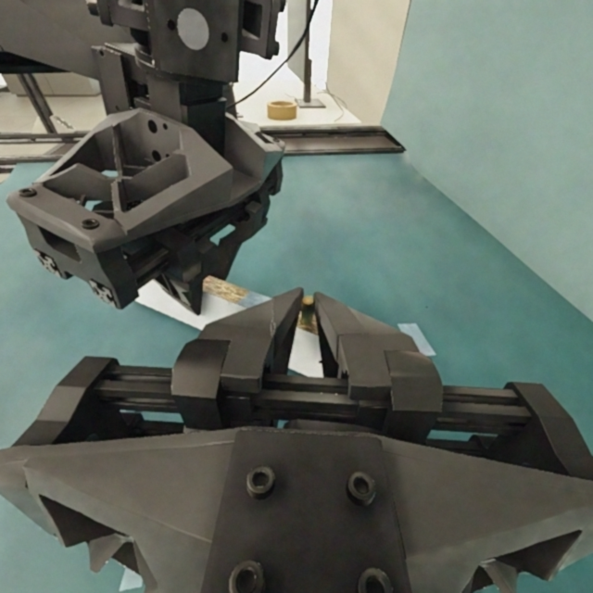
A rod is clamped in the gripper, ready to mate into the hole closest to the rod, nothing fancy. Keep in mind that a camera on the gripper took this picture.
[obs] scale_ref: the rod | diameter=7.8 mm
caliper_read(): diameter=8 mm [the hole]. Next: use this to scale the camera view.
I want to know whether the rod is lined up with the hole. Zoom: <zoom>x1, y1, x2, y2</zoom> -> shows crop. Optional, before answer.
<zoom>260, 260, 360, 360</zoom>
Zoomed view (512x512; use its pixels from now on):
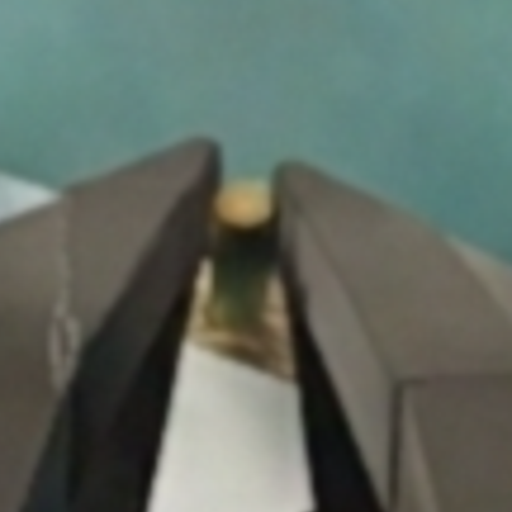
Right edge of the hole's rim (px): x=263, y=312
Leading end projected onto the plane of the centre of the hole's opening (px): x=235, y=330

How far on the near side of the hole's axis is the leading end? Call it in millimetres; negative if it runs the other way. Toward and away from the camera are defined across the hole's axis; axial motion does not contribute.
+3.3

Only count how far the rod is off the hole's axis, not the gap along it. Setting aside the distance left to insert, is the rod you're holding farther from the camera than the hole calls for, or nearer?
Nearer
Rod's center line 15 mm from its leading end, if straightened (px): x=242, y=229
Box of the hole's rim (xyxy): [200, 286, 263, 334]

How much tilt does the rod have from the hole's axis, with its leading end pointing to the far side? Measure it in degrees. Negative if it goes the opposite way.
+11

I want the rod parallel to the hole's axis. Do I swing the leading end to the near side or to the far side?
Near side
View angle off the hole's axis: 41°
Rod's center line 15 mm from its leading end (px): x=241, y=248
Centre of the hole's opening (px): x=232, y=310
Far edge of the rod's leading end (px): x=238, y=287
